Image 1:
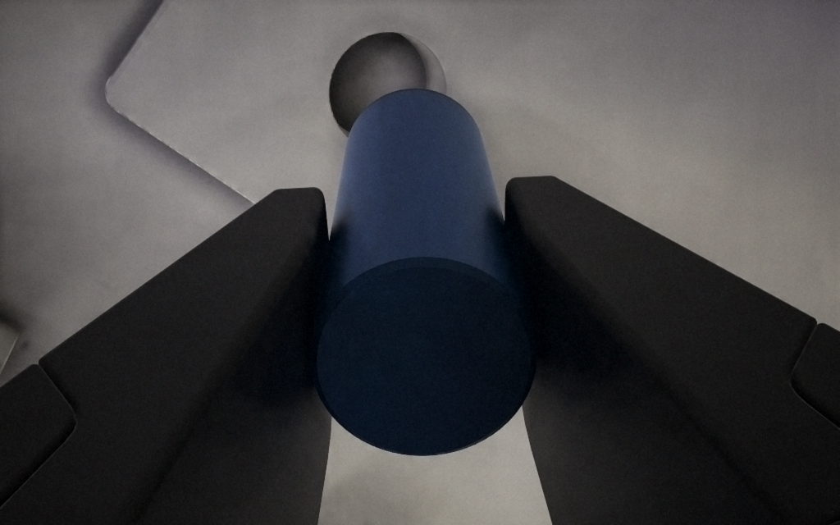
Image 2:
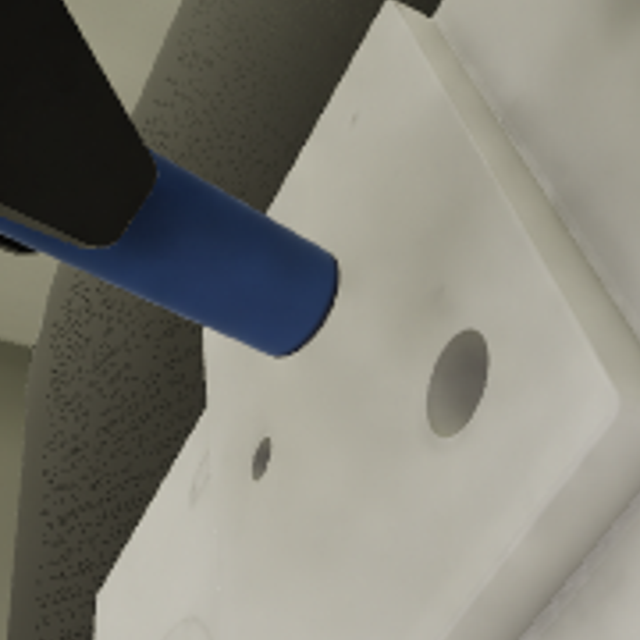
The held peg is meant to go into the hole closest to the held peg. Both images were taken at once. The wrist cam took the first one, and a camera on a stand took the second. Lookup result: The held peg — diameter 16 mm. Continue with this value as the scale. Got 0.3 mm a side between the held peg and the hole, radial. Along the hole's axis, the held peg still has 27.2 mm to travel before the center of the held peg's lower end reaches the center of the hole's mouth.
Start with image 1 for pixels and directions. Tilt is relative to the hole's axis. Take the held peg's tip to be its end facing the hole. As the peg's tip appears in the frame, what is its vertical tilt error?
Tip tilted up

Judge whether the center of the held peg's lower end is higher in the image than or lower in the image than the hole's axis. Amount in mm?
Lower, 4 mm

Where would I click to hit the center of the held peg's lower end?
(414, 155)

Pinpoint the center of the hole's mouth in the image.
(388, 93)

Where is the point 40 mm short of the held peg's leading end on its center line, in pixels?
(421, 309)

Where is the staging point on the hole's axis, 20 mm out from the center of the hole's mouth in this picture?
(418, 112)

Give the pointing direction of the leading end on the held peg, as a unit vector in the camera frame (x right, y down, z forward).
[-0.02, -0.40, 0.92]

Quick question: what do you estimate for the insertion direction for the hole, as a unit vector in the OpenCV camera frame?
[-0.21, -0.28, 0.94]

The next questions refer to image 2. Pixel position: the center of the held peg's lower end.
(302, 304)

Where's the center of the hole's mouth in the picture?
(455, 382)

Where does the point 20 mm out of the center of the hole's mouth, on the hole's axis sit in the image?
(336, 346)

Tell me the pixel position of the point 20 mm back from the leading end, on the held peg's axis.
(170, 237)

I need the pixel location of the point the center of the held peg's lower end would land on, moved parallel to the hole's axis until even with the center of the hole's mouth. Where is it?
(468, 358)

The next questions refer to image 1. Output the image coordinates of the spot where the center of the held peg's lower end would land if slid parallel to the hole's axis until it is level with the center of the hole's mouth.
(375, 121)

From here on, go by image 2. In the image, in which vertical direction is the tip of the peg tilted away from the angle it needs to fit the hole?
Down
